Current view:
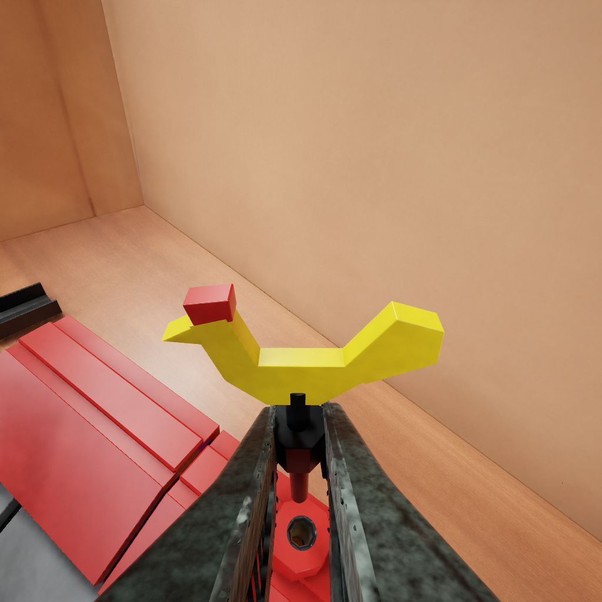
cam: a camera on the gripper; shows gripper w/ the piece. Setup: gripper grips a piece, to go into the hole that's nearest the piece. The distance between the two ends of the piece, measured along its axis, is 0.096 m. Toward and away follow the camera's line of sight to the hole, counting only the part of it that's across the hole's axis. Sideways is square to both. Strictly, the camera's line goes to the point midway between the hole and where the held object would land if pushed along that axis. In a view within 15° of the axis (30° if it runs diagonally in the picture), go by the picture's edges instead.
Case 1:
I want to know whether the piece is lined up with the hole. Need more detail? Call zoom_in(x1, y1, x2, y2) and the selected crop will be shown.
zoom_in(250, 440, 360, 550)
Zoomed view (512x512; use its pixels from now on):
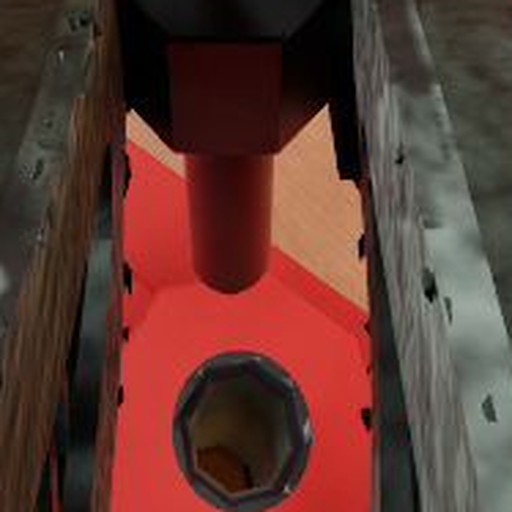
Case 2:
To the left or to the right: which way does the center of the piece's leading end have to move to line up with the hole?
right
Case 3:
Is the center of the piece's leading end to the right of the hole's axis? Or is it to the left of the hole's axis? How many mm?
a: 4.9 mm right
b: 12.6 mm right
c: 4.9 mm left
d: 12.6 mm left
c
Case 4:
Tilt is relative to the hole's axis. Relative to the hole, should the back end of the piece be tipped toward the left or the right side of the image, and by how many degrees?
Toward the right side, 6.9 degrees
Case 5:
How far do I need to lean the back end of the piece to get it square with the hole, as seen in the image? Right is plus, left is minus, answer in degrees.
6.9°
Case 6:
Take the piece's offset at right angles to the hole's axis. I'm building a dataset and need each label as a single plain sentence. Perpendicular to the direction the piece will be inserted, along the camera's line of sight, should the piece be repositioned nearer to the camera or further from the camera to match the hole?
It should be repositioned nearer to the camera.
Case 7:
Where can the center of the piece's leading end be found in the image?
(230, 278)
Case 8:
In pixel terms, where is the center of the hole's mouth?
(241, 429)
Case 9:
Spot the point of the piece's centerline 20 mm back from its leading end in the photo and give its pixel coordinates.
(229, 171)
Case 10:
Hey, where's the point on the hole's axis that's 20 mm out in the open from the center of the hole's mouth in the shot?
(277, 349)
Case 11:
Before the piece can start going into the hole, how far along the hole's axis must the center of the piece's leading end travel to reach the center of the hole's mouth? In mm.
11.7 mm
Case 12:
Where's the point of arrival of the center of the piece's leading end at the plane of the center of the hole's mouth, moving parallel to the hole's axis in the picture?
(213, 328)
